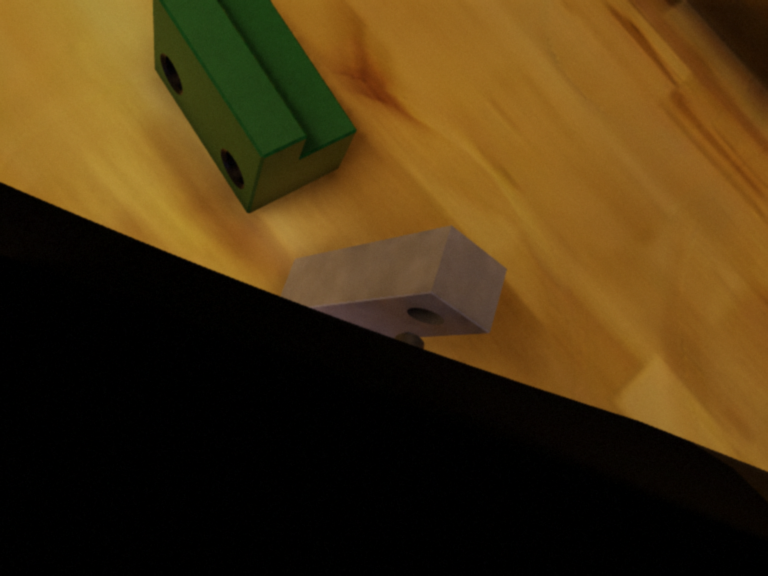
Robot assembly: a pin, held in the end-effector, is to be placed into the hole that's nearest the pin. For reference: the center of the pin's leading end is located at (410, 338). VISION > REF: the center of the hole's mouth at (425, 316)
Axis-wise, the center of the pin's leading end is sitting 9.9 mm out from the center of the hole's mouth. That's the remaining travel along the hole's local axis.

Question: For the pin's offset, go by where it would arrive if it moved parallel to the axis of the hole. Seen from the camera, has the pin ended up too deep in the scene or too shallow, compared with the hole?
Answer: Too shallow
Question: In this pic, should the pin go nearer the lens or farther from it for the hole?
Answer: Farther
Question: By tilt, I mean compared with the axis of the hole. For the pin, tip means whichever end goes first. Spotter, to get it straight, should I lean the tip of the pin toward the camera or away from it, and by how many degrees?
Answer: Toward the camera, 15°
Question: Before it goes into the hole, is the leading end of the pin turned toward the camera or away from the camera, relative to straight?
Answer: away
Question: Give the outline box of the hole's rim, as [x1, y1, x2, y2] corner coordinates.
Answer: [407, 307, 444, 324]
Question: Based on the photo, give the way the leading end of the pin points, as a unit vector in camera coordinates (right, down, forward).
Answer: [0.22, -0.77, 0.60]
